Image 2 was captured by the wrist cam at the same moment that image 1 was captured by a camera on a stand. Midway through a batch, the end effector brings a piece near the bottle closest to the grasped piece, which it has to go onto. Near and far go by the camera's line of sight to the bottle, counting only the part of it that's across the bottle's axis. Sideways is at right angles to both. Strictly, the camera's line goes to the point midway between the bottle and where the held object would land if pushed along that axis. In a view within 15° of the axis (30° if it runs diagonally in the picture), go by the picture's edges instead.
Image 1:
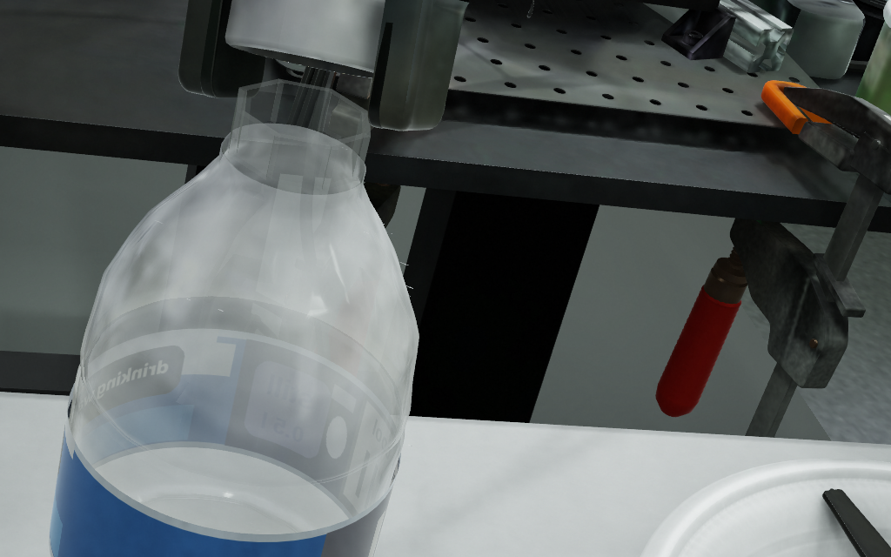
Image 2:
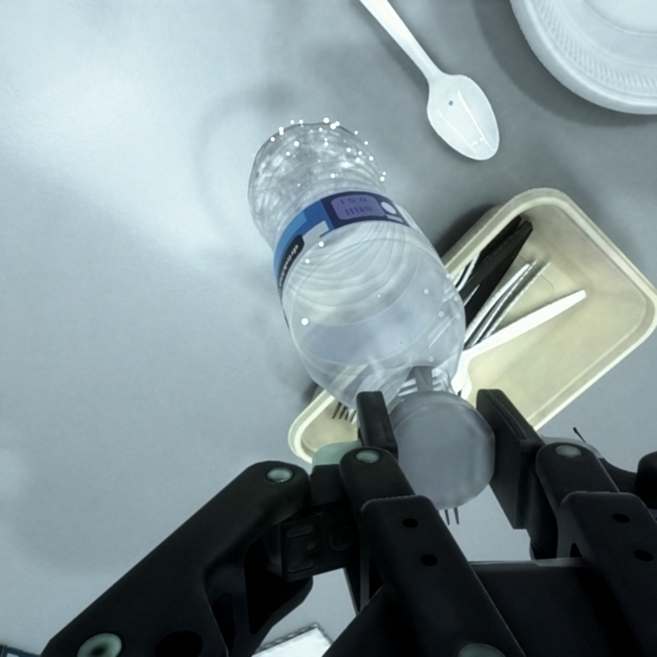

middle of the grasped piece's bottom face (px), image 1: [312, 62]
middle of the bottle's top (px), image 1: [304, 111]
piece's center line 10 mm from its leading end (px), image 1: [323, 3]
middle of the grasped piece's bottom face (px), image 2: [432, 441]
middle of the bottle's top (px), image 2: [423, 418]
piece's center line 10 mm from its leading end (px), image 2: [439, 455]
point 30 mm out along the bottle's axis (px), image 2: [462, 501]
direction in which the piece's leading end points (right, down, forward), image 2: [-0.02, -0.18, 0.98]
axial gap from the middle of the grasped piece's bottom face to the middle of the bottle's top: 8.9 mm
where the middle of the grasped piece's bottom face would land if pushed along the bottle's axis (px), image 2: [421, 418]
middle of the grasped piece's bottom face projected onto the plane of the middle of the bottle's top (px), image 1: [301, 111]
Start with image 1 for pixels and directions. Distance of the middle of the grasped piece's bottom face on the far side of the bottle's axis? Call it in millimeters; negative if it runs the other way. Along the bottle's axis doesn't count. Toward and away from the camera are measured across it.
0.0
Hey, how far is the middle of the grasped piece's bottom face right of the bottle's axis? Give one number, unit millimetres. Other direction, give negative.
-0.4
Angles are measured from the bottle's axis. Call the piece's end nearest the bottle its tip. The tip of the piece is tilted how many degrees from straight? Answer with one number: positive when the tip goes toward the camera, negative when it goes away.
+26.5°
